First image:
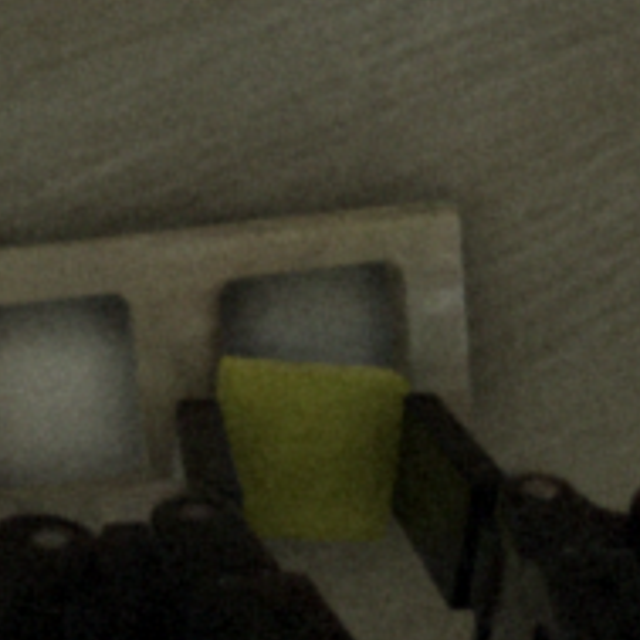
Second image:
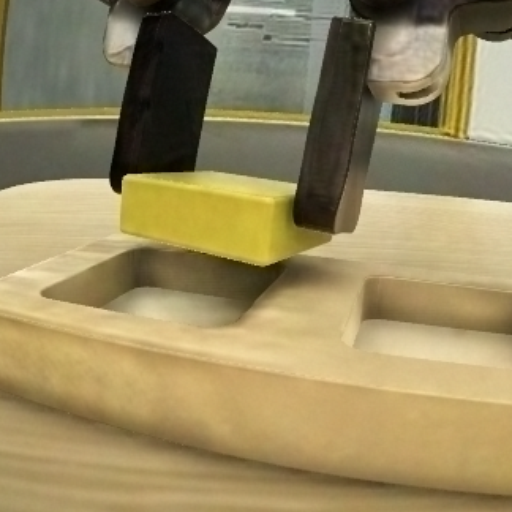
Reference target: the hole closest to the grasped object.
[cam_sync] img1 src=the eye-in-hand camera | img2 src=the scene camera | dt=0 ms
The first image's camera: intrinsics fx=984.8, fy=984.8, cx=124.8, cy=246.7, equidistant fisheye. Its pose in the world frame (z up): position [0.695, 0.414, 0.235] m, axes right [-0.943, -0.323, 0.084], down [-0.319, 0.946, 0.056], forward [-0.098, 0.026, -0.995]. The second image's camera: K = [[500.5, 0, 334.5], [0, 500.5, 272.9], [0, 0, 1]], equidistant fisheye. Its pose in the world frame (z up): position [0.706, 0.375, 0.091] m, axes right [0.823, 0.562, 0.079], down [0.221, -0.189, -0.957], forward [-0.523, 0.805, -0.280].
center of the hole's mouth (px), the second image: [170, 277]
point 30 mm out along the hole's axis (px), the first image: [373, 400]
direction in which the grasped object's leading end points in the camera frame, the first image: [-0.04, -0.10, 0.99]
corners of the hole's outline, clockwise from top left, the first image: [215, 279], [403, 257], [415, 446], [233, 475]

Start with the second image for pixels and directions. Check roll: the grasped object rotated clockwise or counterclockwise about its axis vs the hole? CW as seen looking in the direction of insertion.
clockwise

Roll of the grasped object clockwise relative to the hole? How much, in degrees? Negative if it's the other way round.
+11

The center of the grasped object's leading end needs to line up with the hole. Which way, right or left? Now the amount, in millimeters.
left, 10.9 mm

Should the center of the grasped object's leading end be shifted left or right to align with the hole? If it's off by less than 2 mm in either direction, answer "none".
left
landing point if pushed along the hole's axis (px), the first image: [289, 434]
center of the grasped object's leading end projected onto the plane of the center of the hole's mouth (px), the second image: [228, 265]

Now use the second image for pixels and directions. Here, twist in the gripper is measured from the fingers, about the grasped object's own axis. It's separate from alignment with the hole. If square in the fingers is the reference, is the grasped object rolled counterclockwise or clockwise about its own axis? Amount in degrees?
clockwise, 6°

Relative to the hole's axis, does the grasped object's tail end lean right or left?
right

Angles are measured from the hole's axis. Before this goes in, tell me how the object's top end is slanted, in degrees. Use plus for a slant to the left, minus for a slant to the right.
-4°
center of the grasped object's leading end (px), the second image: [229, 238]
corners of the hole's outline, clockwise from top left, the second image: [29, 294], [138, 245], [291, 264], [226, 330]

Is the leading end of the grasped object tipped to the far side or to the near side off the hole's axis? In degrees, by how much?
near side, 1°
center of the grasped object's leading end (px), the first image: [297, 441]

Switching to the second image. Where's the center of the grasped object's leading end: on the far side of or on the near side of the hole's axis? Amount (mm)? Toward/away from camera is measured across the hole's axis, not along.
far side, 8.2 mm

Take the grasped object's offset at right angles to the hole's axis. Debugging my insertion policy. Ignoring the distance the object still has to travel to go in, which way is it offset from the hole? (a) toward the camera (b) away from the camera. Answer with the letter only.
b
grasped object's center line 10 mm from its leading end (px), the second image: [234, 186]
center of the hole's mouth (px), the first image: [320, 366]
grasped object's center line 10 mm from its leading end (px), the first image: [309, 459]
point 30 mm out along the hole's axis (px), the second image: [174, 105]

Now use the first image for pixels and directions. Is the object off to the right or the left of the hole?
It's off to the left.

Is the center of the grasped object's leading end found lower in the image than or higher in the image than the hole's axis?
lower

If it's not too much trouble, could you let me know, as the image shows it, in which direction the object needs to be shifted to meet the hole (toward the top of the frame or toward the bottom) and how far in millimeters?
Toward the top of the frame, 12.5 mm

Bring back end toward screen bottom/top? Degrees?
Toward screen top, 3°

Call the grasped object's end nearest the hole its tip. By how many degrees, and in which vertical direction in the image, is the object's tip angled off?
3° up
